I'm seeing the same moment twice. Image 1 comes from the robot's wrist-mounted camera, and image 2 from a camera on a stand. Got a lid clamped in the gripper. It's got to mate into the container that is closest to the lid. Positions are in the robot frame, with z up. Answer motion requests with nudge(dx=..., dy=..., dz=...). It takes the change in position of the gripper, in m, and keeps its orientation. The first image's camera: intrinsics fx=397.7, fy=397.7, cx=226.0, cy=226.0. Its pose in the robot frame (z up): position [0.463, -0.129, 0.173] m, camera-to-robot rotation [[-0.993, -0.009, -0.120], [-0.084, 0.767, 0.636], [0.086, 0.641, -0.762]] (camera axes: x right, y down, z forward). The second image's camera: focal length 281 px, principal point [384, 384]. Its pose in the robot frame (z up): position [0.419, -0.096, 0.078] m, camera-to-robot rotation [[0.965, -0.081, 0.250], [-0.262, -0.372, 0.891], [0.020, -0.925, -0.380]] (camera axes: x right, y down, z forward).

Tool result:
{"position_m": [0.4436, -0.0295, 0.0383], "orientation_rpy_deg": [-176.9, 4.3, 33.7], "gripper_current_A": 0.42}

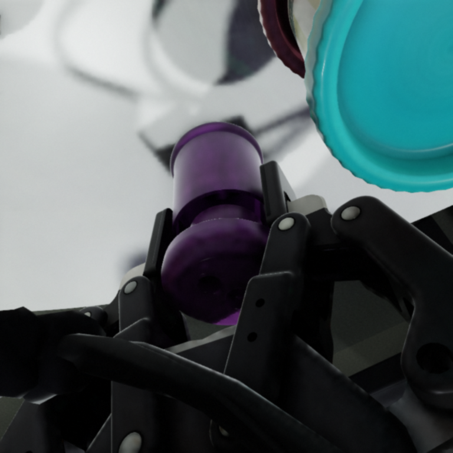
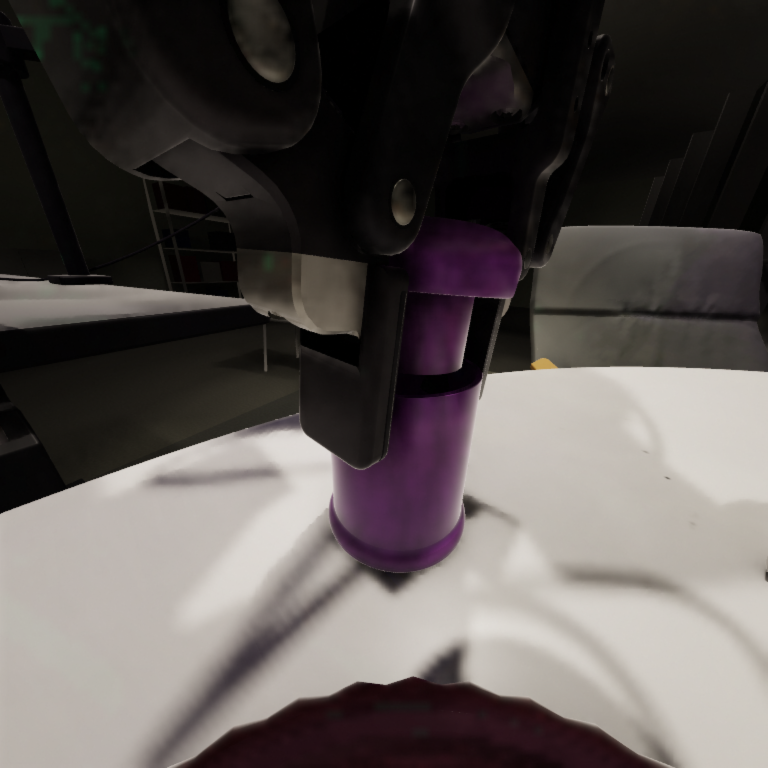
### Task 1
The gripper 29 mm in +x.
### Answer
nudge(dx=0.0290, dy=0.0000, dz=0.0000)

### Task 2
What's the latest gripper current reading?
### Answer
0.42 A

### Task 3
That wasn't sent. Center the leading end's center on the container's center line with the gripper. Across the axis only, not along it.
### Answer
nudge(dx=-0.0001, dy=0.0023, dz=0.0000)
